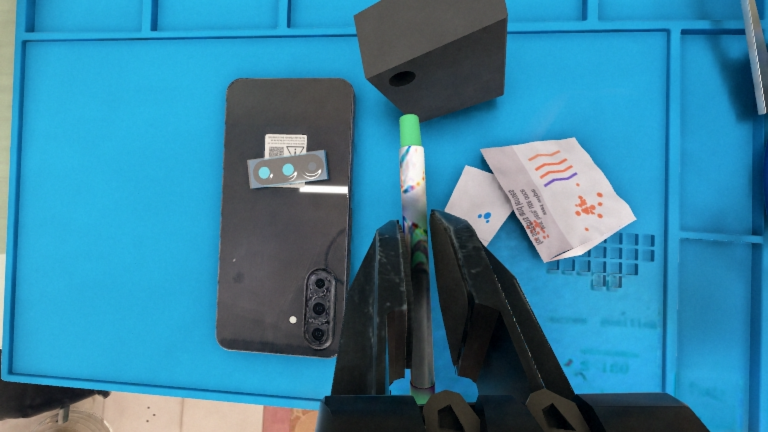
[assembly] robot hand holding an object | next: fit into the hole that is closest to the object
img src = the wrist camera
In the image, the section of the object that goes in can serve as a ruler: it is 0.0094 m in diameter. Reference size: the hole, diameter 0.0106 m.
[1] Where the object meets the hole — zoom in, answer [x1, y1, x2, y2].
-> [300, 50, 480, 230]
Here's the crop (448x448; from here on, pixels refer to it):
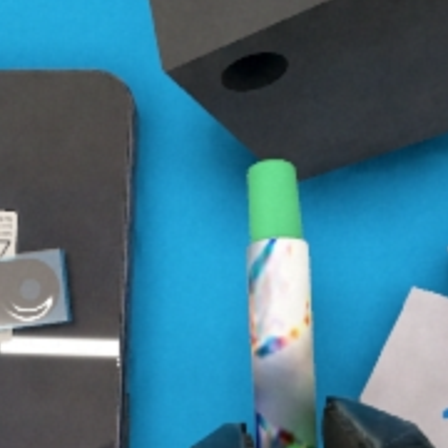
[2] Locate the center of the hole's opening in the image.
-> (254,72)
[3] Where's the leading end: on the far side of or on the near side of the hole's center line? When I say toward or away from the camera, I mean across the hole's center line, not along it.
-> near side
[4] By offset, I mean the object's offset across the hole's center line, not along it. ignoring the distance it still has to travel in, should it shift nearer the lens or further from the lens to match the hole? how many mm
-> further from the lens, 1.8 mm
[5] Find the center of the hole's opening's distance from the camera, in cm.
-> 11.5 cm
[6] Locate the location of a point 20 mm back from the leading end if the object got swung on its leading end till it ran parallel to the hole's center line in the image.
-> (295,296)
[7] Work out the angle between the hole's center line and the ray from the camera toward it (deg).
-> 63
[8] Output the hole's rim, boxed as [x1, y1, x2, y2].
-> [220, 52, 288, 91]
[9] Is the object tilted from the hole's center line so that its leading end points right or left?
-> right
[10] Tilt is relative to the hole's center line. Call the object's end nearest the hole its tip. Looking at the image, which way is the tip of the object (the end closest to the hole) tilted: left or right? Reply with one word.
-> right
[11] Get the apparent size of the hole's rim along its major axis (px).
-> 70
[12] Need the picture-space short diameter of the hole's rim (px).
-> 35
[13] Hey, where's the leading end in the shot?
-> (271,167)
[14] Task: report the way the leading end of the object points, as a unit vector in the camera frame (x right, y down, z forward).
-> [-0.04, -1.00, 0.01]
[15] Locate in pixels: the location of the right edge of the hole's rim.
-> (288,63)
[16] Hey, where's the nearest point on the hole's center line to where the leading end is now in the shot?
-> (273,171)
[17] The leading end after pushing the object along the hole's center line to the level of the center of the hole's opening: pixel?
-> (252,67)
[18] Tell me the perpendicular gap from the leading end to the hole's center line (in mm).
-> 1.8
